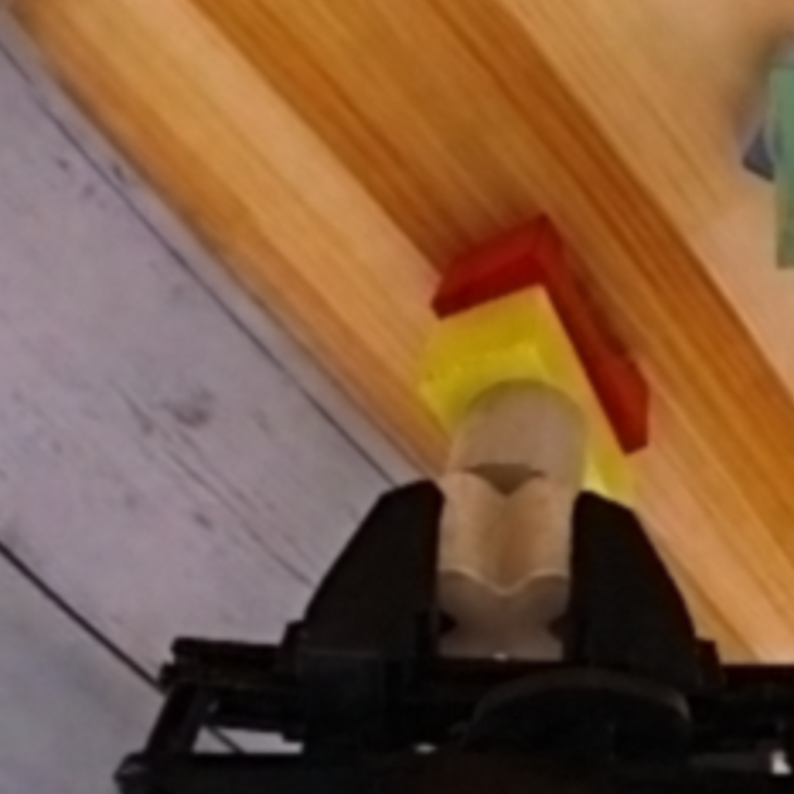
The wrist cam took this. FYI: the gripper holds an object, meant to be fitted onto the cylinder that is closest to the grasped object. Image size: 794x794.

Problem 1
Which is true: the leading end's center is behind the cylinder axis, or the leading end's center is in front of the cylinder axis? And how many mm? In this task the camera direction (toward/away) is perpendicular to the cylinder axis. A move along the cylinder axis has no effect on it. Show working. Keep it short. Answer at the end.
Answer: Leading end at (505, 527), cylinder at (506, 520)
Gap along the axis ≈ 4.1 mm
Pushed straight on, it lands at (508, 513)
Its miss has a component of 6.5 px toward the viewer
Scale that way ≈ 3.93 px/mm
Offset = 6.5 / 3.93 = 1.7 mm
=> in front, 1.7 mm

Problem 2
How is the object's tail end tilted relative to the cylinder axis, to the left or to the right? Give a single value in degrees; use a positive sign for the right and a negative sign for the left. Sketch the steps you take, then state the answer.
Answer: Leading end at (505, 527)
20 mm back along its center line: (502, 604)
If it were straight, that would be at (488, 602)
The difference has a component of 13.9 px to the right
At about 5.81 px/mm, that's 13.9 / 5.81 = 2.4 mm
Its tail end leans asin(2.4 / 20) = 7° that way, so its leading end points to the left
=> 7
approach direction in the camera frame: [0.19, -0.58, 0.79]
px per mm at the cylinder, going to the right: 5.2
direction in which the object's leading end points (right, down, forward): [0.07, -0.60, 0.80]
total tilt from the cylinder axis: 7°
